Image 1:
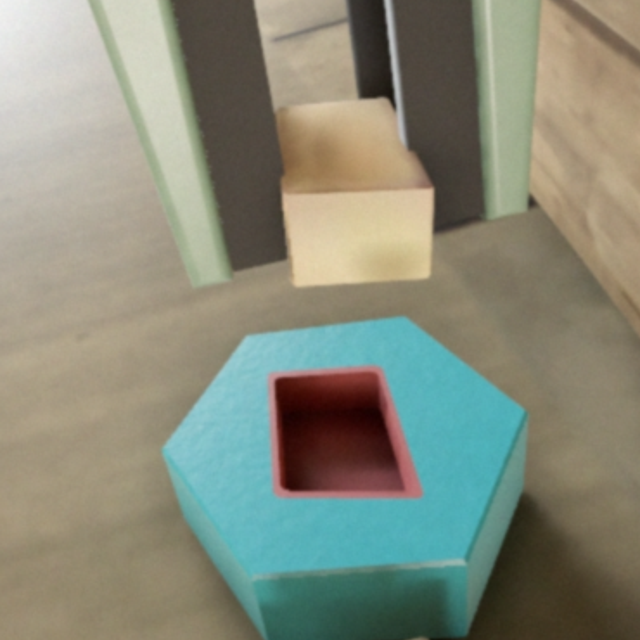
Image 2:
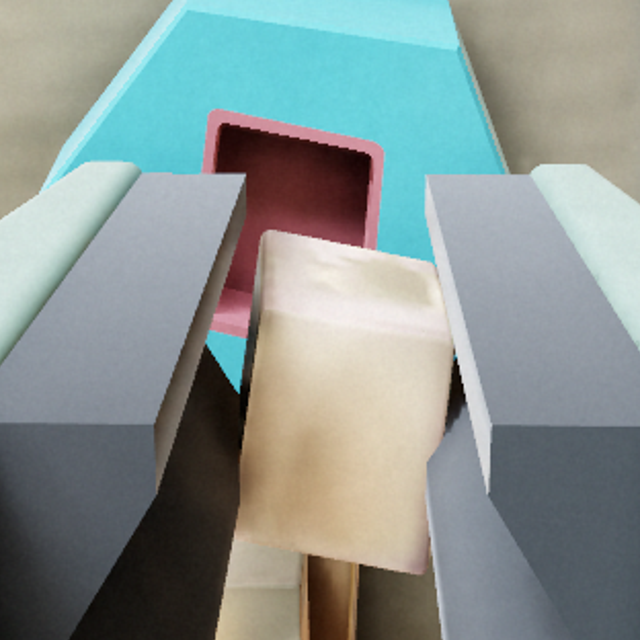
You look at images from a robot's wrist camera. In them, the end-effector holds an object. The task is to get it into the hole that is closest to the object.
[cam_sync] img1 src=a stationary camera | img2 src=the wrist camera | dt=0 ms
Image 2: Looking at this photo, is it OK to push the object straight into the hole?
Not yet. Shift the object 5 mm left and 3 mm away from the camera. Then push it straight in.
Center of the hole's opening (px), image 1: (338,429)
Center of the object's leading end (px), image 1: (350,234)
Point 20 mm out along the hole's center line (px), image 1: (323,320)
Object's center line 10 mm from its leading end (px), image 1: (343,160)
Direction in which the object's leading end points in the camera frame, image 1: [0.21, 0.77, 0.61]
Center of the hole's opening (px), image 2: (290,242)
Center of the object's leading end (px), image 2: (341,362)
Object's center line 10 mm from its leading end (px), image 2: (340,430)
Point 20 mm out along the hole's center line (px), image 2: (282,341)
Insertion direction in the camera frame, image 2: [0.00, -0.46, 0.89]
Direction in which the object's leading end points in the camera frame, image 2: [0.01, -0.45, 0.89]
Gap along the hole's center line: 29 mm
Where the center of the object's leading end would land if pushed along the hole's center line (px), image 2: (342,212)
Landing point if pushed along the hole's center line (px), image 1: (367,404)
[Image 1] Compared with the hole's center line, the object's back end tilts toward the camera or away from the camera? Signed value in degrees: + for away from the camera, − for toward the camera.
1
